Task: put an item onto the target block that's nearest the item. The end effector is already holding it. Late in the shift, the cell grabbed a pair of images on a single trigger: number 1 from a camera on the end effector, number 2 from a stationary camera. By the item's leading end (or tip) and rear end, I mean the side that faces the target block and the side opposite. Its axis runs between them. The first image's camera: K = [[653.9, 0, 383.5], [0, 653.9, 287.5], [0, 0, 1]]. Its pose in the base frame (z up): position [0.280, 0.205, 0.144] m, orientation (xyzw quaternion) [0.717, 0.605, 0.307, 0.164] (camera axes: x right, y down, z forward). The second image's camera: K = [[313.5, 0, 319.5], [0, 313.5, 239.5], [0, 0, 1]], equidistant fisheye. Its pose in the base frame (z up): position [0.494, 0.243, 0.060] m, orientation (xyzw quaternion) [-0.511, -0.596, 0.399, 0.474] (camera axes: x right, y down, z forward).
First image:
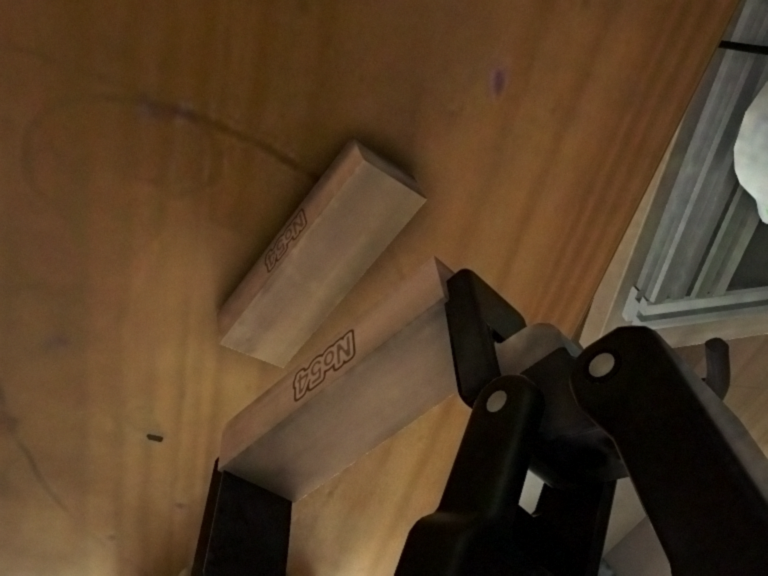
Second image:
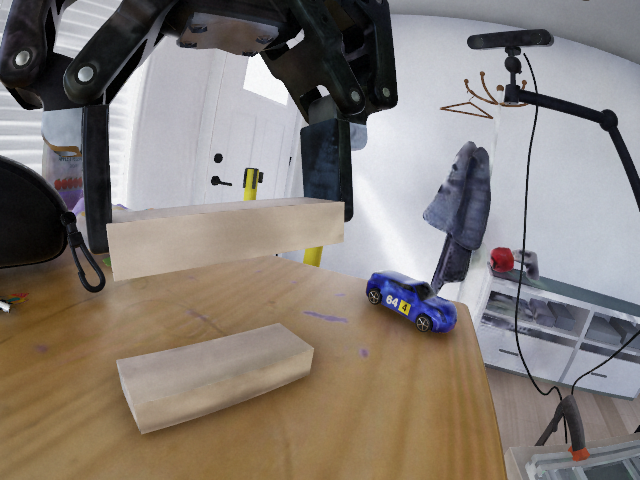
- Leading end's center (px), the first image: (354,370)
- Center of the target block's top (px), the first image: (319,274)
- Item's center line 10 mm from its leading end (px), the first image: (356,400)
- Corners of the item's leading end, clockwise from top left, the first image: (222,425), (434,254), (500,310), (292,461)
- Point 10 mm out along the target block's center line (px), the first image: (325,294)
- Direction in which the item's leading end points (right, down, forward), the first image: [-0.09, -0.62, 0.78]
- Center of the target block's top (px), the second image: (220,357)
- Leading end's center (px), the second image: (230,250)
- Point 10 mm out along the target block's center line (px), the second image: (220,335)
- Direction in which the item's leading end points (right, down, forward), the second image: [-0.01, 0.98, 0.22]
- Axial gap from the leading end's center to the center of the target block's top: 42 mm
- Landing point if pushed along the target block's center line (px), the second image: (225,358)
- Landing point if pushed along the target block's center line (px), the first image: (325,272)

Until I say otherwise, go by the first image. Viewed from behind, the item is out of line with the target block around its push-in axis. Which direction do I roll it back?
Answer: Counterclockwise

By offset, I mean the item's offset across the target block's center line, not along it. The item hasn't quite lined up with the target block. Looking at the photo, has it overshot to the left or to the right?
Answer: It has overshot to the right.

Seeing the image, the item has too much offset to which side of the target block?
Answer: The right

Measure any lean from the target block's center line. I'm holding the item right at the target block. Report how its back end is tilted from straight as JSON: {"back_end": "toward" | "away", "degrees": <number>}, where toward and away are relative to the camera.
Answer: {"back_end": "toward", "degrees": 2}

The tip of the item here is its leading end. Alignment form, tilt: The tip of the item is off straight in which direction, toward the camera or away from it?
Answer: The tip is off straight by 2° away from the camera.

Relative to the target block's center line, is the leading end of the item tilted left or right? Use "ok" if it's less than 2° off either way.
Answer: Right

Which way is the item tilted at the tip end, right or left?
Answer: Right

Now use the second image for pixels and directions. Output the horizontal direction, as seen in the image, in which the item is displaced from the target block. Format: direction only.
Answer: right

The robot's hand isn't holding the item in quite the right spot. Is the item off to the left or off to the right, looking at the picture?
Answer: It's off to the right.
